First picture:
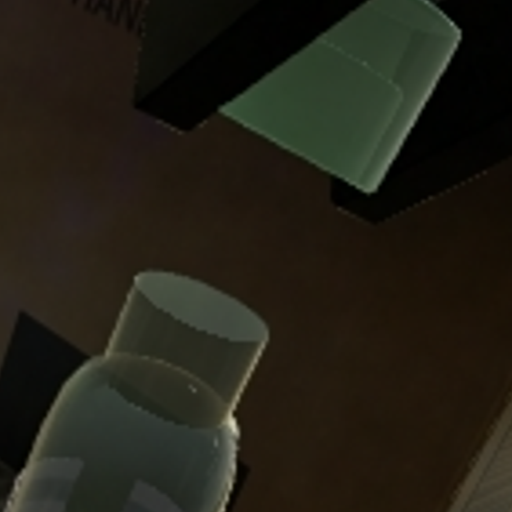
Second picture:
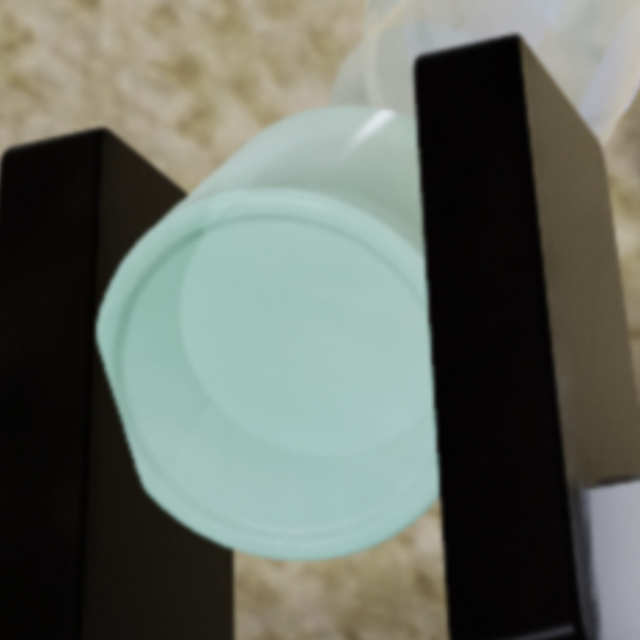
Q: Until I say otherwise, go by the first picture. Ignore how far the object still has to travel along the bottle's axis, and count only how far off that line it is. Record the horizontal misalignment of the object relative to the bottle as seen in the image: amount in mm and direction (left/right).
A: 1.3 mm right
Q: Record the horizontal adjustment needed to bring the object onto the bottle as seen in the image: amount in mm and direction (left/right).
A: 1.3 mm left
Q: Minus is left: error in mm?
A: 1.3 mm
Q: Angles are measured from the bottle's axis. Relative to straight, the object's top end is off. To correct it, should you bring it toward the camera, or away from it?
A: toward
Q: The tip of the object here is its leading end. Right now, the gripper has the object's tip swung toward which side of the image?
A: Left
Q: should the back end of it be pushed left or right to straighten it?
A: left
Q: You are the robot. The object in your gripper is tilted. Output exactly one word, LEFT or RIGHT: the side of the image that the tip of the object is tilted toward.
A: LEFT
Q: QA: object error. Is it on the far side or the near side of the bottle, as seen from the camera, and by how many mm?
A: Near side, 1.1 mm
